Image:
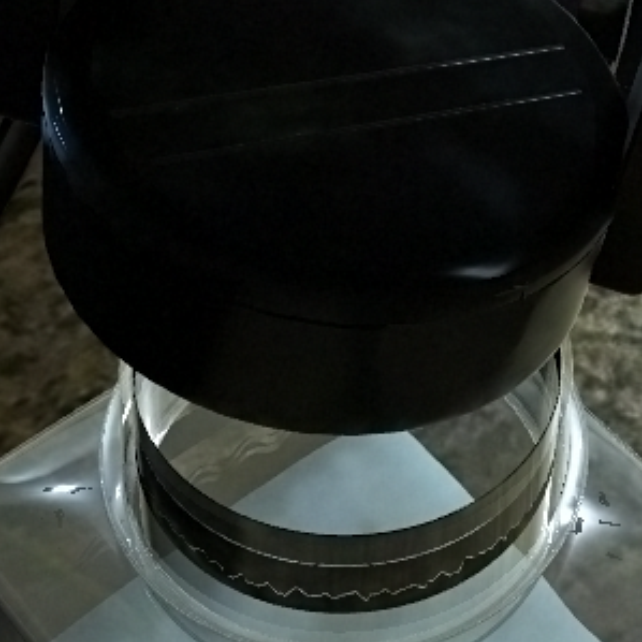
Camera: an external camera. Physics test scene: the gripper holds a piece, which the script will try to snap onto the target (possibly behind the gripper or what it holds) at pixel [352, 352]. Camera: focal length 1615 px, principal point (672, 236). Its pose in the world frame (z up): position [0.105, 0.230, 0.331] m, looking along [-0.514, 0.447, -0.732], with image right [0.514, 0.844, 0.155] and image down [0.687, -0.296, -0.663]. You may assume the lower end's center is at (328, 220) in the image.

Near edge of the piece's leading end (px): (325, 440)
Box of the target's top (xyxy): [119, 190, 573, 547]
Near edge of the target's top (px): (352, 549)
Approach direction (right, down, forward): [-0.16, 0.66, 0.73]
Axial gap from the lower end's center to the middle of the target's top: 17.5 mm
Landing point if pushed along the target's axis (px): (328, 327)
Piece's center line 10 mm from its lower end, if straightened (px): (328, 152)
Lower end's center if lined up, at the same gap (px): (354, 247)
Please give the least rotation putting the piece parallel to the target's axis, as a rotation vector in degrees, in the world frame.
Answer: [7, -2, 0]
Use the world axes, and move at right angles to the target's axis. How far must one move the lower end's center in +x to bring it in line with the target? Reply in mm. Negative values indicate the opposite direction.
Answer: 4.3
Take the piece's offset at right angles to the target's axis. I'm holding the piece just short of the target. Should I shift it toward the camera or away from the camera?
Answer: I should shift it toward the camera.
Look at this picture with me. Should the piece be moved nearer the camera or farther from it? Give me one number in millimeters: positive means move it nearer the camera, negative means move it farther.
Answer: +3.6 mm
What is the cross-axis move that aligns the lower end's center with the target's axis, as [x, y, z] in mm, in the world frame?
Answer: [4.3, 0.9, 0.0]
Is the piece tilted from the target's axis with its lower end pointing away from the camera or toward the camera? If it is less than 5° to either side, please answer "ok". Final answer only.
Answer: ok
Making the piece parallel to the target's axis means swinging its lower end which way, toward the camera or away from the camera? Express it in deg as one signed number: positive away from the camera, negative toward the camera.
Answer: 1
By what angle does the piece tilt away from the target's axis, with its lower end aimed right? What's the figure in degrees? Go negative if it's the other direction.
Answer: -7
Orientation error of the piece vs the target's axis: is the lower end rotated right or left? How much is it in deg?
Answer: Left, 7°
